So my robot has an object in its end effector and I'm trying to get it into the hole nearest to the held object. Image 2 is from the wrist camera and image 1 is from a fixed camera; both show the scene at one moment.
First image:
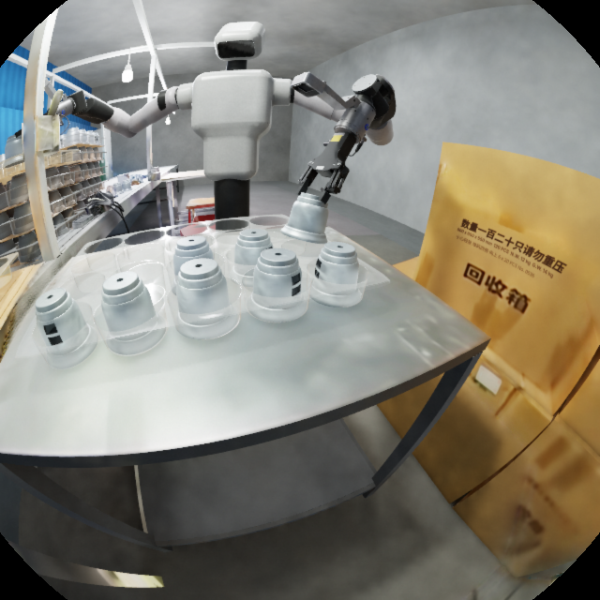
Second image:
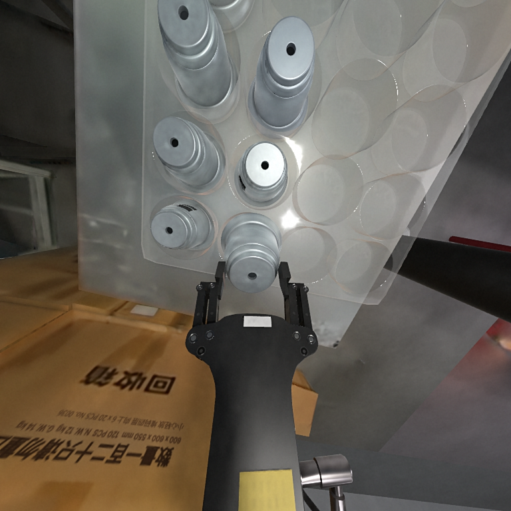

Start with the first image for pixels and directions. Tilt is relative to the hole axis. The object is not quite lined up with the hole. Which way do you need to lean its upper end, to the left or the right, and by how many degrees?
To the left, 10°
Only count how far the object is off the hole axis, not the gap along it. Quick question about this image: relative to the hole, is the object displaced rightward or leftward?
It's displaced leftward.
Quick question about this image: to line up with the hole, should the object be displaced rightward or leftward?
It should be displaced rightward.
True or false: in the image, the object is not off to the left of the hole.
False
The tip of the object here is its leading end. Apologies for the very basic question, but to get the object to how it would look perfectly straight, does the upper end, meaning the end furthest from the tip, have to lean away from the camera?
No
